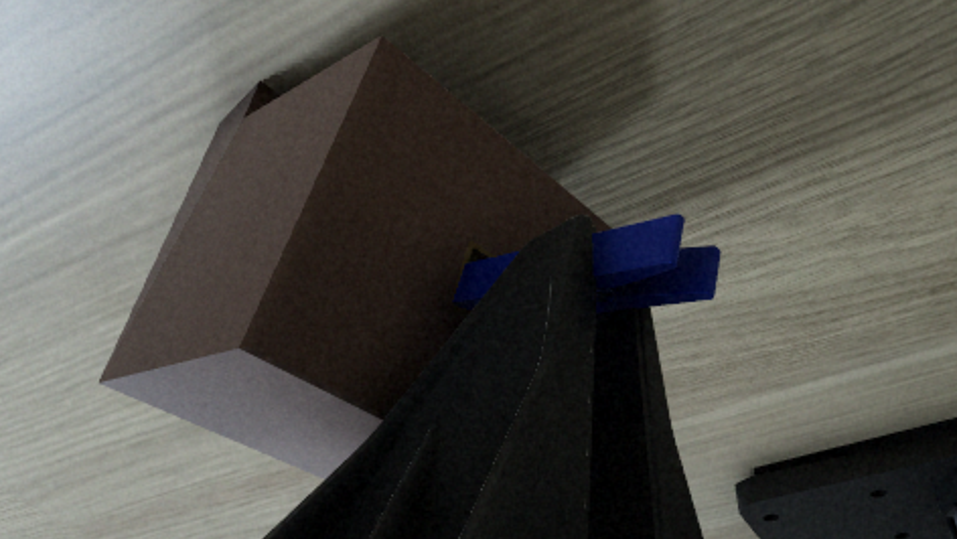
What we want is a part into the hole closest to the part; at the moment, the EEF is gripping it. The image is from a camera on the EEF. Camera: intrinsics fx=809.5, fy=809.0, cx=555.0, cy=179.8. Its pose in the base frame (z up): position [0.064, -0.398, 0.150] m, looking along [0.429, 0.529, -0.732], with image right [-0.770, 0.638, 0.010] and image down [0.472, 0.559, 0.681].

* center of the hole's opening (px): (491,292)
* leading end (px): (476,295)
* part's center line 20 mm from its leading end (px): (562,280)
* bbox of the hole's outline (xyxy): [455, 245, 525, 340]
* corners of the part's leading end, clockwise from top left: (463,262), (500,288), (488,327), (450,303)
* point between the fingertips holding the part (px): (584,253)
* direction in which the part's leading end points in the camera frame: [-0.73, 0.21, 0.65]
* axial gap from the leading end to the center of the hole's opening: 3 mm
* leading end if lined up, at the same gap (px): (503,290)
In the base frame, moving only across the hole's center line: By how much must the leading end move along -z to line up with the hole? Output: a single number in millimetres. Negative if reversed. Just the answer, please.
4
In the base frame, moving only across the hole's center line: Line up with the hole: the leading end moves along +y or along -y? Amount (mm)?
5 mm +y
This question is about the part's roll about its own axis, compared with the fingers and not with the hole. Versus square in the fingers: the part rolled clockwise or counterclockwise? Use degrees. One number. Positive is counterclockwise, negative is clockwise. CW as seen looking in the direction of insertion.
1
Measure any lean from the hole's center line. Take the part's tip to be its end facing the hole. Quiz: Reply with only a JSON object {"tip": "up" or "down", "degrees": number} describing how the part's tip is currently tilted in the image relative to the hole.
{"tip": "up", "degrees": 2}
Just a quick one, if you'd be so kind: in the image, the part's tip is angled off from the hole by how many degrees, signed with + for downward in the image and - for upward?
-2°
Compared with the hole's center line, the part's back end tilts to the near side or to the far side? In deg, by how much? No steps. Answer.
2 deg to the near side
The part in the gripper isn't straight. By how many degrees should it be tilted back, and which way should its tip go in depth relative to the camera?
2°, tip toward the camera
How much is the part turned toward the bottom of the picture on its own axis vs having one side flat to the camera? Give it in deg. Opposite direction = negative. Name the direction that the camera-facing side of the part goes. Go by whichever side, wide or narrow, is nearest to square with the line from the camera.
-35
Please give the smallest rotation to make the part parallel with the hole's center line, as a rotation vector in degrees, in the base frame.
[0, -3, 0]
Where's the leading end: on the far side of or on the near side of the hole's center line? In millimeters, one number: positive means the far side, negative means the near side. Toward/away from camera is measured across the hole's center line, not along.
-7
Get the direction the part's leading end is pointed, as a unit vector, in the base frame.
[0.94, 0.00, -0.34]
